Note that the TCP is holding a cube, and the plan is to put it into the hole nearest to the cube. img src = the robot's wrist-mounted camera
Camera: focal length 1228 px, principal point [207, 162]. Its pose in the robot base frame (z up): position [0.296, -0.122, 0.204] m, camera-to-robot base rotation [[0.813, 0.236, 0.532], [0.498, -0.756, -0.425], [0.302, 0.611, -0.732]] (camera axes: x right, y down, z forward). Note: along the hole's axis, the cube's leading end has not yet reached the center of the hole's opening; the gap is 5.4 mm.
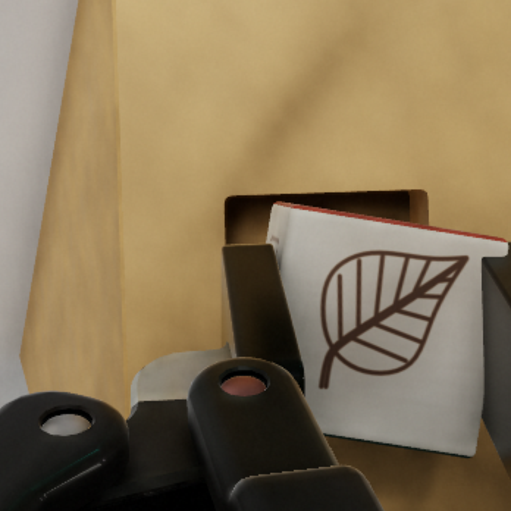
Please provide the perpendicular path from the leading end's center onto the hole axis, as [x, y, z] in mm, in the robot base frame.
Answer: [-2.8, 0.0, -2.0]

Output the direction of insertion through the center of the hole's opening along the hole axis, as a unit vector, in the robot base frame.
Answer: [0.53, -0.44, -0.72]

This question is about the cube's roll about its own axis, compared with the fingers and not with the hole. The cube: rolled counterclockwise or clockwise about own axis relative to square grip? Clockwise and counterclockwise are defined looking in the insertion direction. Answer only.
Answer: Clockwise

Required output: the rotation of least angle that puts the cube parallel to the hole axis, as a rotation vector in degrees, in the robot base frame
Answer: [0, -1, 1]

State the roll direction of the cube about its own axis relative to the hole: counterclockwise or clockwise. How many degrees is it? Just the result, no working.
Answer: 11° clockwise

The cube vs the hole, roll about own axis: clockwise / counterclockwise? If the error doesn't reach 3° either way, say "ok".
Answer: Clockwise

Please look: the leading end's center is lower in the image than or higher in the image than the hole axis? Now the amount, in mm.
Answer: 1.9 mm lower

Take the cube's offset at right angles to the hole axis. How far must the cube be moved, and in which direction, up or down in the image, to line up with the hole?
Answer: 1.9 mm up
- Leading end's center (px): [350, 309]
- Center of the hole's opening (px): [329, 294]
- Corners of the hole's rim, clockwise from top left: [223, 195], [427, 189], [435, 393], [230, 400]
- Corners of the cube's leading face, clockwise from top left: [271, 200], [459, 230], [429, 418], [241, 388]
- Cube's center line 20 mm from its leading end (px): [371, 324]
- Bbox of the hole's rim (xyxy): [223, 189, 435, 400]
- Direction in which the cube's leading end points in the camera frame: [-0.03, 0.01, 1.00]
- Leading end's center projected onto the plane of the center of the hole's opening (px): [346, 306]
